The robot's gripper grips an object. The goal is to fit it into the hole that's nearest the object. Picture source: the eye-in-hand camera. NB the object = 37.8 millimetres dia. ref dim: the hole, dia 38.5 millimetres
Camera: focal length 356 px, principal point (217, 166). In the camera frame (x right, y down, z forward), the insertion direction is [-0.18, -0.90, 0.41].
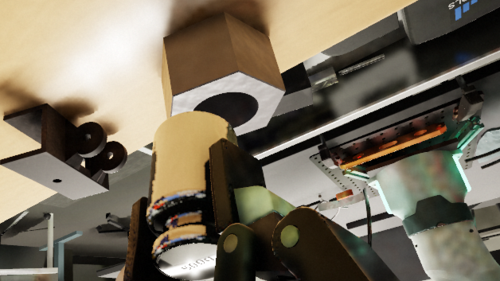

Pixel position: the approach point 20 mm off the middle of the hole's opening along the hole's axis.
(231, 144)
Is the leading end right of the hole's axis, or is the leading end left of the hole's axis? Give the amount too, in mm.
left, 17 mm
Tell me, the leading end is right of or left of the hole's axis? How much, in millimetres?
left, 17 mm
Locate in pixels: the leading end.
(195, 142)
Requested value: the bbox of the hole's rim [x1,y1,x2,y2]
[191, 92, 258, 131]
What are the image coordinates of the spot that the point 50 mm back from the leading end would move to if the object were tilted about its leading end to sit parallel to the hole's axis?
(214, 251)
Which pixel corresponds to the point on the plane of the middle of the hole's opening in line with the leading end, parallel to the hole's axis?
(186, 88)
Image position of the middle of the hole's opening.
(225, 113)
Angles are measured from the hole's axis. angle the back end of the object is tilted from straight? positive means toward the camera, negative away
+18°
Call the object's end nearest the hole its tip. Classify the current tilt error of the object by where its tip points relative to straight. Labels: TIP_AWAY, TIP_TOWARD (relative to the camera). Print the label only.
TIP_AWAY
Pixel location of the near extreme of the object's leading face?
(188, 109)
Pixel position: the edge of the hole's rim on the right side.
(258, 106)
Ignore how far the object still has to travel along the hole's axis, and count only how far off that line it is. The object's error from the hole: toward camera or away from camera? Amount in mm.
Toward camera, 29 mm.
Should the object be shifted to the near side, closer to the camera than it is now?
No
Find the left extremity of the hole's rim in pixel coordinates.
(191, 119)
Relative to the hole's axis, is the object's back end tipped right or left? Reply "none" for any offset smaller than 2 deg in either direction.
left
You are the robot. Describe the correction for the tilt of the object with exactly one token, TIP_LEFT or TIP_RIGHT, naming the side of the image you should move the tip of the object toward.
TIP_LEFT
